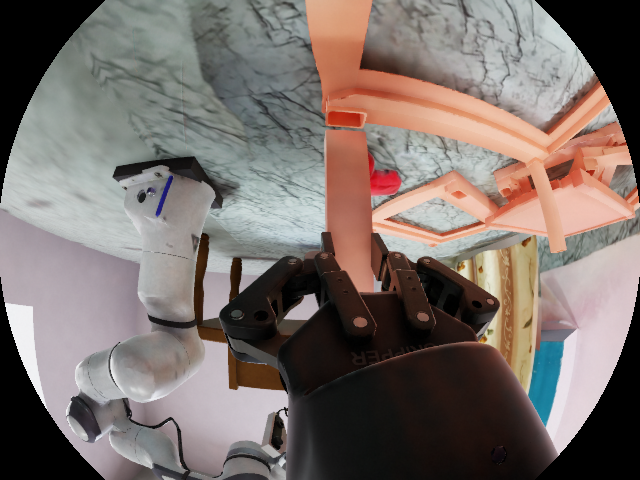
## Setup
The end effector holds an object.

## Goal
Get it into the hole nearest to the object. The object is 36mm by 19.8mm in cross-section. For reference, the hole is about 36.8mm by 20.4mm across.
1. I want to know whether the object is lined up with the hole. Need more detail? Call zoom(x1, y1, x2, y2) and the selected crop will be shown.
zoom(200, 10, 450, 260)
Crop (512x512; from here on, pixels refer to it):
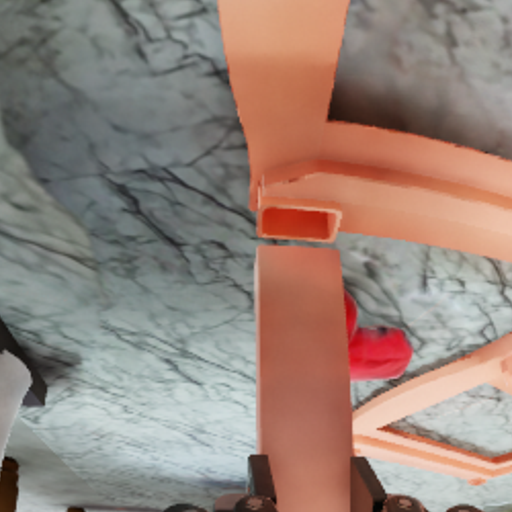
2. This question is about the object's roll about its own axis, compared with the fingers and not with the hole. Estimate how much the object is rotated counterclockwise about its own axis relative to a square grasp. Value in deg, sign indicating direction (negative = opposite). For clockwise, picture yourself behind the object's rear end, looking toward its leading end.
0
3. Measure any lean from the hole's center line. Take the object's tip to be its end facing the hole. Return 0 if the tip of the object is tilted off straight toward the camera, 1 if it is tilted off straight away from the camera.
0
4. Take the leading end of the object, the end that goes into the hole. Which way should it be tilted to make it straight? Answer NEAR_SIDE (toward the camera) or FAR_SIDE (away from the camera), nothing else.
FAR_SIDE
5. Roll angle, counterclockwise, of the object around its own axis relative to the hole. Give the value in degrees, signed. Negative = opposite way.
-1
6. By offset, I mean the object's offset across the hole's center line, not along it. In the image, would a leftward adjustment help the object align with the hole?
No
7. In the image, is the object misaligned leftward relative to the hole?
Yes
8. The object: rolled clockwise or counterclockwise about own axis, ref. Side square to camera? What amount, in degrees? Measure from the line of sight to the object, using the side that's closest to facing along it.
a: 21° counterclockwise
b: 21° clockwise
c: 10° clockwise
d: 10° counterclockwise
c
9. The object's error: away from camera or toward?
Toward the camera.
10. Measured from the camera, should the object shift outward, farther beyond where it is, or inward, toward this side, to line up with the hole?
Outward
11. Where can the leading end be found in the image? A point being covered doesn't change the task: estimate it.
[296, 258]
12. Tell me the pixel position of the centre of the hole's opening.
[298, 223]
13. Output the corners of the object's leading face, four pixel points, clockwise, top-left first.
[257, 244], [340, 249], [330, 272], [254, 268]
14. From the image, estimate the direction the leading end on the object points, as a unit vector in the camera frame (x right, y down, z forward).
[0.00, -0.99, 0.12]
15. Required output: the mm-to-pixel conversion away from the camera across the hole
1.4
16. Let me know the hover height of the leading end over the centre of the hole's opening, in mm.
31.0 mm
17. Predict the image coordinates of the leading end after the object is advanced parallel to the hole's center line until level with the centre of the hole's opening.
[293, 213]
